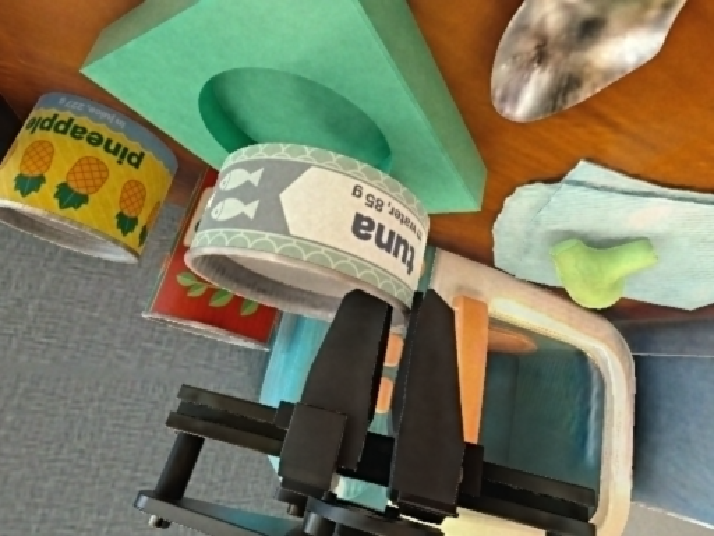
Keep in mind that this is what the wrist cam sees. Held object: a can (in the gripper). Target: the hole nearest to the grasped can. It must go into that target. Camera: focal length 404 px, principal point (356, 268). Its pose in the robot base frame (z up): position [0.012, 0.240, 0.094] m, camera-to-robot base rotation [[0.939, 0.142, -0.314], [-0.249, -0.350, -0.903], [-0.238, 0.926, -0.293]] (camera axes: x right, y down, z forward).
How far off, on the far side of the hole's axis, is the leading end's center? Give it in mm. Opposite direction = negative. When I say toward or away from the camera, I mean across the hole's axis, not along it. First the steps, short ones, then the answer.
Leading end at (326, 207), hole at (297, 145)
Gap along the axis ≈ 22.7 mm
Pushed straight in, it lands at (344, 147)
Its miss has a component of 14.2 px closer to the camera
Scale that way ≈ 1.6 px/mm
Offset = 14.2 / 1.6 = 8.9 mm
Final answer: -8.9

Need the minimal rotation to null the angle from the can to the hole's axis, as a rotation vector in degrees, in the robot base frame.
[0, 0, 0]

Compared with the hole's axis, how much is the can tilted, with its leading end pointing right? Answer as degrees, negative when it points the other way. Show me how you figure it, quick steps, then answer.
Leading end at (326, 207)
20 mm back along its center line: (309, 266)
If it were straight, that would be at (308, 266)
The difference has a component of 0.3 px right
At about 3.34 px/mm, that's 0.3 / 3.34 = 0.1 mm
Its tail end leans asin(0.1 / 20) = 0° that way
Final answer: 0

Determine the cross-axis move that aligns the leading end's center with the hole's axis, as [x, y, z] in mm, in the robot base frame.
[-17.6, -0.2, 0.0]

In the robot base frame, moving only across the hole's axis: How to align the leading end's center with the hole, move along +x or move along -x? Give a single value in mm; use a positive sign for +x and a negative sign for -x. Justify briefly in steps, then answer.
Move right ≈ -15.1 mm, along [0.87, -0.50, 0.00]
Move farther from the camera ≈ 8.9 mm, along [-0.50, -0.87, 0.00]
x: -15.1 × 0.87 + 8.9 × -0.5 = -17.6 mm
Final answer: -17.6

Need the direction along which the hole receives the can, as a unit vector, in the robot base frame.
[0.00, 0.00, -1.00]

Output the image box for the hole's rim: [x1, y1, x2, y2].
[198, 67, 392, 195]

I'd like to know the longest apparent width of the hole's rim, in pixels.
205 px

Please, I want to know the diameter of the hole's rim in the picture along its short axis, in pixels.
107 px

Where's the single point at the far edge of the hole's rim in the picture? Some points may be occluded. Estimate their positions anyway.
(288, 186)

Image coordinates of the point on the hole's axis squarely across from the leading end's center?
(277, 202)
